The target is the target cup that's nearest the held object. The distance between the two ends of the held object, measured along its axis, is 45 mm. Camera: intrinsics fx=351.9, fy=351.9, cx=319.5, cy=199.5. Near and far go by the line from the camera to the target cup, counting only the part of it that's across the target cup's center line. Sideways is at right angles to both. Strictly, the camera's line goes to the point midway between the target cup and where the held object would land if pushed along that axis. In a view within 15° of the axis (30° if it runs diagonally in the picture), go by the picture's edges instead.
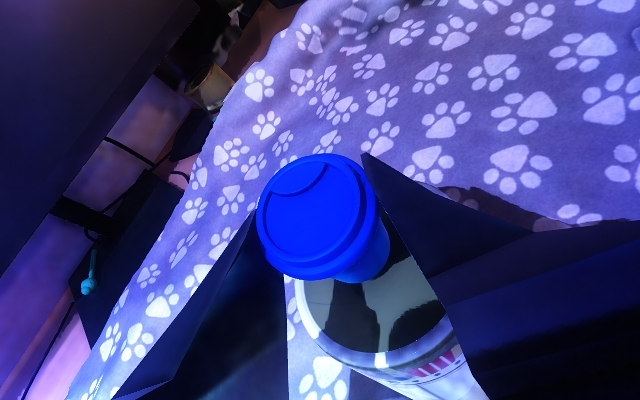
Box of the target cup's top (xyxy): [295, 178, 477, 369]
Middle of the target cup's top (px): [373, 261]
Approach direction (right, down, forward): [0.56, 0.47, 0.68]
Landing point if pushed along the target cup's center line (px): [365, 255]
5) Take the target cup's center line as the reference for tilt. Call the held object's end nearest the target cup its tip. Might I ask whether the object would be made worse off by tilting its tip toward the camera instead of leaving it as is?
No
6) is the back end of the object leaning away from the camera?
no
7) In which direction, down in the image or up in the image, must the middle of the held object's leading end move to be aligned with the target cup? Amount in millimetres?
Down, 0.1 mm
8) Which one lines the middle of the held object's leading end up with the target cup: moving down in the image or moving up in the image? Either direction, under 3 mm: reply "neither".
neither
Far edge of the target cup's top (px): [318, 219]
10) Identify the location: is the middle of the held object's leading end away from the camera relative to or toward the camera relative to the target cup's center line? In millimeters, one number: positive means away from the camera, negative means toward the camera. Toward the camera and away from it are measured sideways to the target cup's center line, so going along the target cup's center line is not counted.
4.7
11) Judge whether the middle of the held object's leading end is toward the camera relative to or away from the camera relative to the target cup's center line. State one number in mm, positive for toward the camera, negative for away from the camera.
-4.7
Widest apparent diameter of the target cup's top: 200 px
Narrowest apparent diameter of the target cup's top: 173 px
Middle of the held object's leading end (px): [355, 248]
